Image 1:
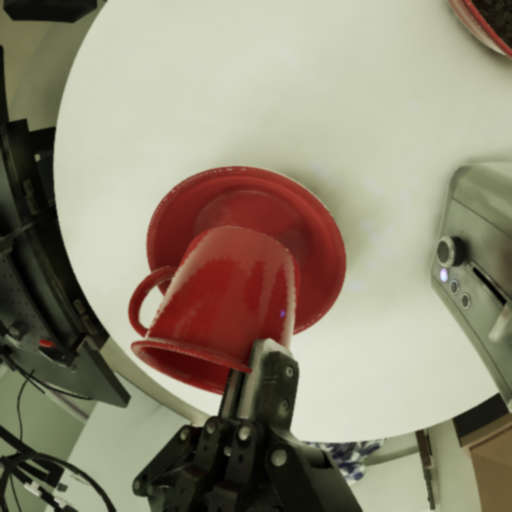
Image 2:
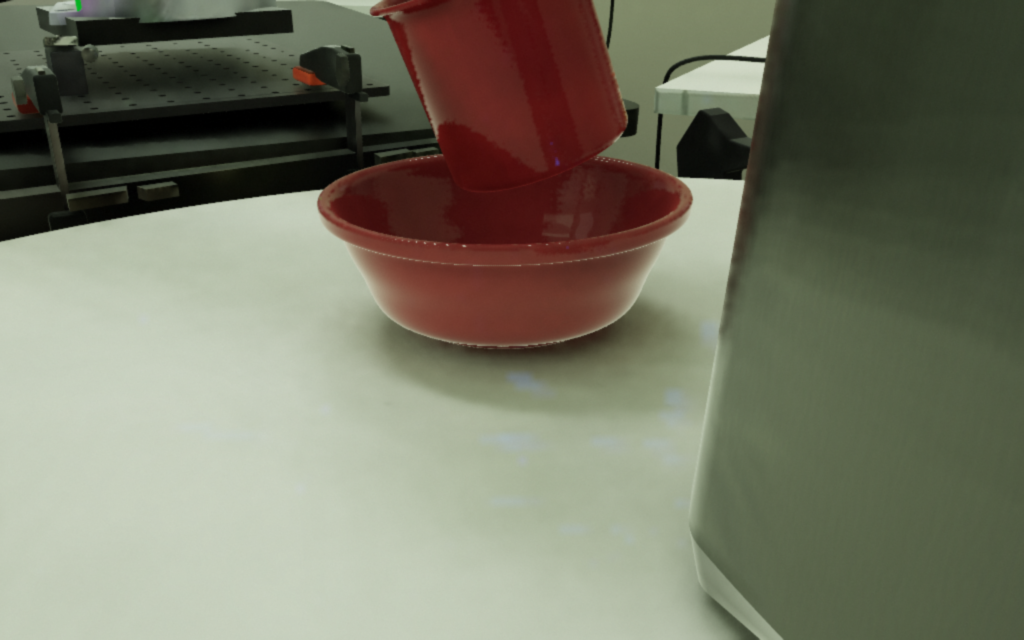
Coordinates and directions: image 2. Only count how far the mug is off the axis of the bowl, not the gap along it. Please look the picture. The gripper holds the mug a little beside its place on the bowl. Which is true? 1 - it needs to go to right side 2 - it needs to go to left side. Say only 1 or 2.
2
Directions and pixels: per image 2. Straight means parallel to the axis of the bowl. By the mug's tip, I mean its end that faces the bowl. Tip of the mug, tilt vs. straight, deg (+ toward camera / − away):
-3.7°
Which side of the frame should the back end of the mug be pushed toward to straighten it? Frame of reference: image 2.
Right
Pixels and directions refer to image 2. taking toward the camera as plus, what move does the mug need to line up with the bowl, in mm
+1 mm
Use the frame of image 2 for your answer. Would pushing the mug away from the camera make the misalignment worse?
Yes
